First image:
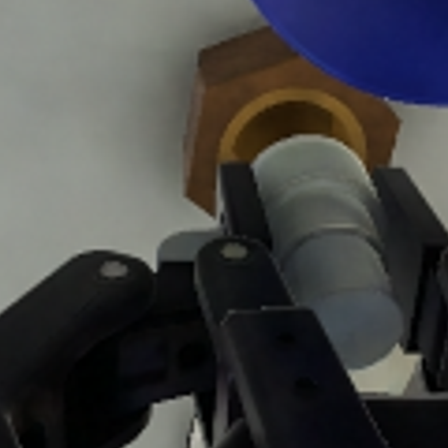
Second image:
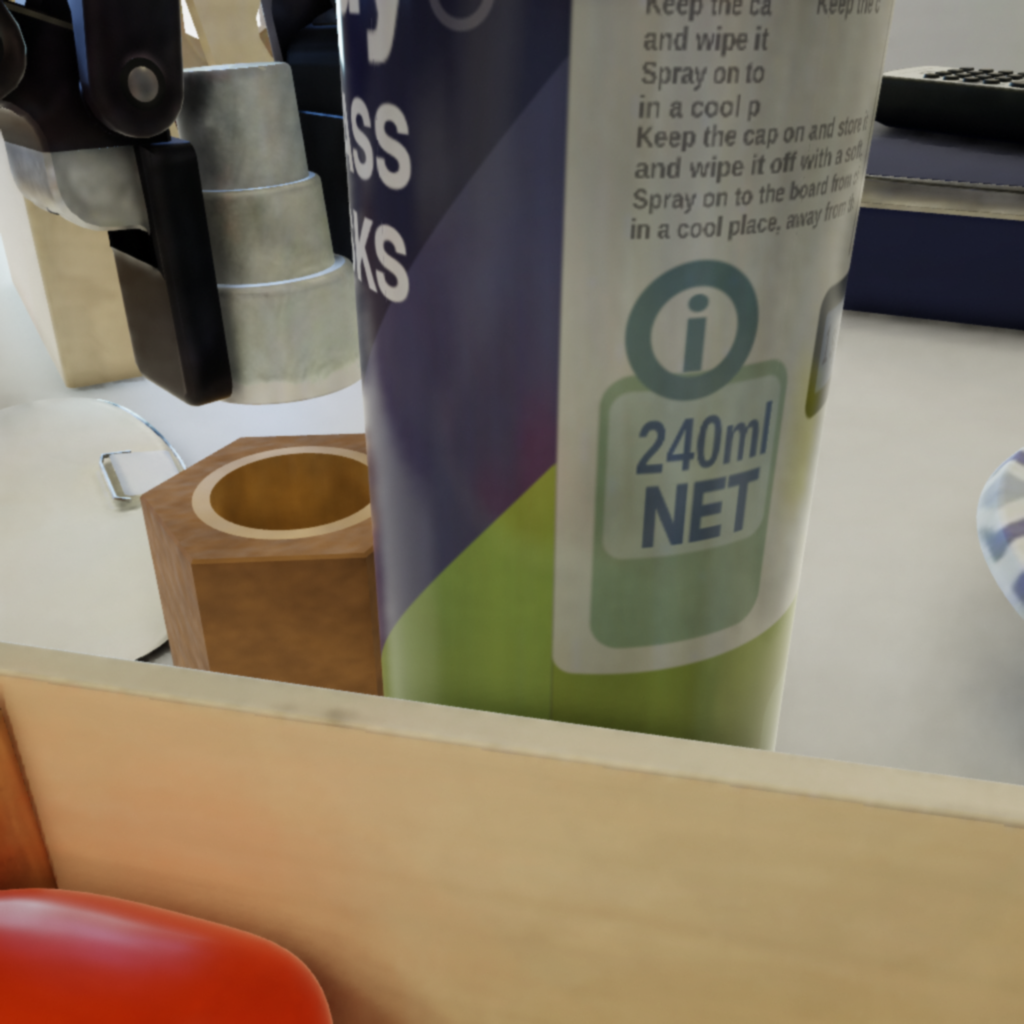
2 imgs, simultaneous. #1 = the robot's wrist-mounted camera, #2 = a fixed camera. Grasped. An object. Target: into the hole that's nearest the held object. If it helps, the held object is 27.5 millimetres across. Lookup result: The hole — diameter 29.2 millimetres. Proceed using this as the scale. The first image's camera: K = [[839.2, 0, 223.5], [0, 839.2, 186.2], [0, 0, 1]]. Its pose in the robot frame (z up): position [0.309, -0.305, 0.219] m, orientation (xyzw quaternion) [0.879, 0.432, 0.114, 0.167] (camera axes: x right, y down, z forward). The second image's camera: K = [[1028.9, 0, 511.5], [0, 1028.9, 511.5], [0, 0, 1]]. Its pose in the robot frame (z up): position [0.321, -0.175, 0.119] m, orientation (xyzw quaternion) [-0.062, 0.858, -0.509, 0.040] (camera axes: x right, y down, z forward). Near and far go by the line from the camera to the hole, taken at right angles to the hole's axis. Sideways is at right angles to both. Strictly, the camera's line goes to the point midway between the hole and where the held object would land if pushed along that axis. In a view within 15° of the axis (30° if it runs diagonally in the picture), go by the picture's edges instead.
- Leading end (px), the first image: [304, 194]
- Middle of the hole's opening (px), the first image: [292, 160]
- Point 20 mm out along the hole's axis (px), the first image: [304, 194]
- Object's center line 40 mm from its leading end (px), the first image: [340, 303]
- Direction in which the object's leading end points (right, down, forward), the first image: [-0.07, -0.45, 0.89]
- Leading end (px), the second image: [285, 376]
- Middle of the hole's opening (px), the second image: [295, 488]
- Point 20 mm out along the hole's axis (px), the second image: [283, 380]
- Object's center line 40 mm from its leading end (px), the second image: [243, 117]
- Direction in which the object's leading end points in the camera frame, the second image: [0.06, 0.89, 0.45]
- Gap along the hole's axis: 21 mm
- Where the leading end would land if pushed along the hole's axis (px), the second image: [298, 489]
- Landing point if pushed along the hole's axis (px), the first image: [291, 158]
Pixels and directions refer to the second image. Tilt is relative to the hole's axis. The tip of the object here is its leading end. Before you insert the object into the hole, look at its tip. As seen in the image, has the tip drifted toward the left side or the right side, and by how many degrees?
The right side, 2 degrees
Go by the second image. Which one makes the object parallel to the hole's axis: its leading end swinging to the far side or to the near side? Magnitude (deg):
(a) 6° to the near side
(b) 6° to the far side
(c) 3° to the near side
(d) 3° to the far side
d
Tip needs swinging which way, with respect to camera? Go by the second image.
Away from the camera.
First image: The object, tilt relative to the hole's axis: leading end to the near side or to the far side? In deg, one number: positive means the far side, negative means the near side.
-4
